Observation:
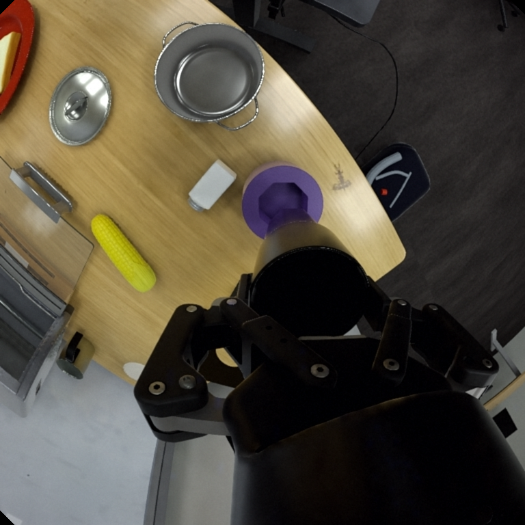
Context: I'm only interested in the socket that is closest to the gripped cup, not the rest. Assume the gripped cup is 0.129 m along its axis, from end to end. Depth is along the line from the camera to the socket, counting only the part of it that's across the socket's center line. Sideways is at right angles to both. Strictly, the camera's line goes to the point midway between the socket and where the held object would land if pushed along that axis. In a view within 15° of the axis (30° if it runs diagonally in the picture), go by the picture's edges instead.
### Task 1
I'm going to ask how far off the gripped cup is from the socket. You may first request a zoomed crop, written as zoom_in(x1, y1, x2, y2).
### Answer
zoom_in(130, 90, 380, 340)
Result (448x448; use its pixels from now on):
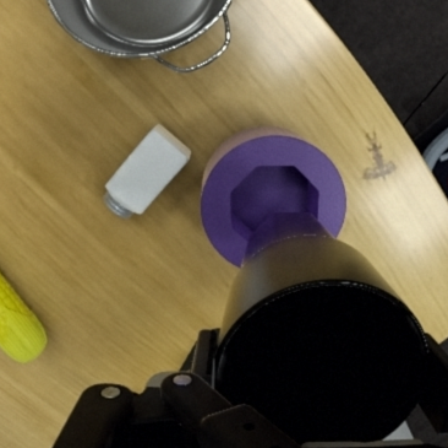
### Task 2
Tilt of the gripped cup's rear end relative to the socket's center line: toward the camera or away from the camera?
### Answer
toward
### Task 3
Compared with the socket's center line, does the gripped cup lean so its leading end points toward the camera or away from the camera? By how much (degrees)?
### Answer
5° away
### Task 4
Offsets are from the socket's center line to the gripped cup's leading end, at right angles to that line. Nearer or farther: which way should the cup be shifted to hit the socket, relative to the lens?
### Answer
Nearer
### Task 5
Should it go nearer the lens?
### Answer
Yes
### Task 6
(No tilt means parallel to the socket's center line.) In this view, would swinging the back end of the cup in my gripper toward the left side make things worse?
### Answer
Yes
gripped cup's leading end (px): [291, 253]
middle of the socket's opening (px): [275, 208]
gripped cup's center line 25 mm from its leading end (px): [295, 268]
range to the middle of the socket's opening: 30.5 cm
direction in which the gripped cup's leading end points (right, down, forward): [0.02, -0.45, 0.89]
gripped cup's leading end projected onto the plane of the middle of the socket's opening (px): [279, 225]
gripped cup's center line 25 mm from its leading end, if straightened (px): [298, 271]
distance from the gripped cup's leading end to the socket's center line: 12.3 mm
